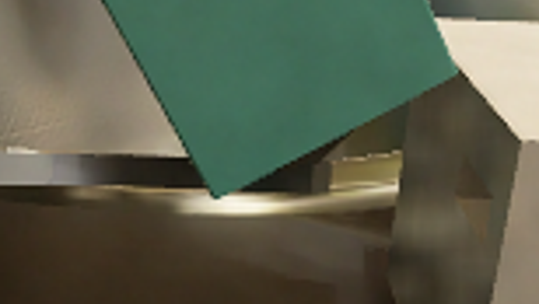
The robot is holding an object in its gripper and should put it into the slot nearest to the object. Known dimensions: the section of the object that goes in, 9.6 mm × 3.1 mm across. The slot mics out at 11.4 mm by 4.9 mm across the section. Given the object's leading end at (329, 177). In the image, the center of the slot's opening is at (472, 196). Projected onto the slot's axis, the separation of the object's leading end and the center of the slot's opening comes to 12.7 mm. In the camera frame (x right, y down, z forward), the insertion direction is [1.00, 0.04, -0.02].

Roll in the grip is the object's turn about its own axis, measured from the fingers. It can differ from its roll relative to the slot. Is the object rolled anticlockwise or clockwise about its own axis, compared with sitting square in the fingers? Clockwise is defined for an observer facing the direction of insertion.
anticlockwise
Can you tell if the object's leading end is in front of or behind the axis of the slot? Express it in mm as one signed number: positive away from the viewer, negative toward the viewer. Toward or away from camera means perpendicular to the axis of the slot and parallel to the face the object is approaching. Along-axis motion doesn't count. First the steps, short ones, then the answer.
Leading end at (329, 177), slot at (472, 196)
Gap along the axis ≈ 12.7 mm
Pushed straight in, it lands at (457, 183)
Its miss has a component of 15.8 px away from the viewer
Scale that way ≈ 2.77 px/mm
Offset = 15.8 / 2.77 = 5.7 mm
So: +5.7
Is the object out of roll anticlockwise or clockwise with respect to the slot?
anticlockwise
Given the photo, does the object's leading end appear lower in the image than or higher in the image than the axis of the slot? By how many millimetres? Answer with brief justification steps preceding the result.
Leading end at (329, 177), slot at (472, 196)
Gap along the axis ≈ 12.7 mm
Pushed straight in, it lands at (457, 183)
Its miss has a component of 12.5 px toward the top of the picture
Scale that way ≈ 10.36 px/mm
Offset = 12.5 / 10.36 = 1.2 mm
So: higher, 1.2 mm
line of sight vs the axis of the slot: 75°
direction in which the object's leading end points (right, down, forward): [1.00, 0.04, -0.02]
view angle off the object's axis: 83°
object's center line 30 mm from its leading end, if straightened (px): (29, 164)
